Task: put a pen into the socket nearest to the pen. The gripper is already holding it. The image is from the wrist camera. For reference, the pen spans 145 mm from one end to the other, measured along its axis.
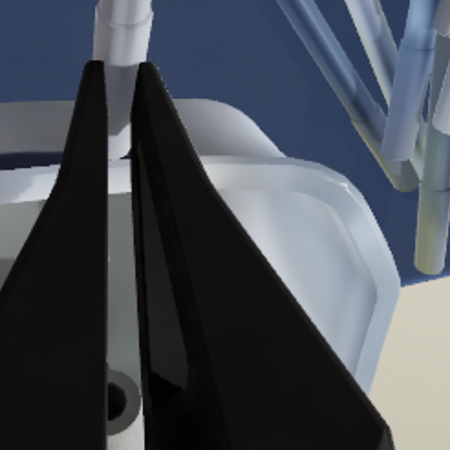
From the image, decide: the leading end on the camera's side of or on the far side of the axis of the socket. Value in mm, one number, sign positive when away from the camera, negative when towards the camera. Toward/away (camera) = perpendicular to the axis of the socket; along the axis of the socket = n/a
-3
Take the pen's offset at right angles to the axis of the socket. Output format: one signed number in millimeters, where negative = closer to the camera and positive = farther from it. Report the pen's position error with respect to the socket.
-3
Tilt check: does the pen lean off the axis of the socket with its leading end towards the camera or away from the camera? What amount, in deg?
14° away
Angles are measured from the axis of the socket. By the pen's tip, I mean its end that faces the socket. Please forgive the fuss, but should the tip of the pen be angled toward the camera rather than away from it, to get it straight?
Yes
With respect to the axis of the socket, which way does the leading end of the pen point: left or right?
Left
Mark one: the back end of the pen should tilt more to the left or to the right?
left
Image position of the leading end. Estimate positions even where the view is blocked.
x=109, y=146
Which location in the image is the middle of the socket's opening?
x=106, y=401
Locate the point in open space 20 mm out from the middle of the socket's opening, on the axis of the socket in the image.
x=99, y=366
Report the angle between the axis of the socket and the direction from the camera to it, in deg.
30
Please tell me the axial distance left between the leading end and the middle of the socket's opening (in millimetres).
109
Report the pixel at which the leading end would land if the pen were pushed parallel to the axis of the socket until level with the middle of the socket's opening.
x=142, y=404
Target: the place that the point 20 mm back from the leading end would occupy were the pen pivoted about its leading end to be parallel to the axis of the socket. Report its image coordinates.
x=100, y=74
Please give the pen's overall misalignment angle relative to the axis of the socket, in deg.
16
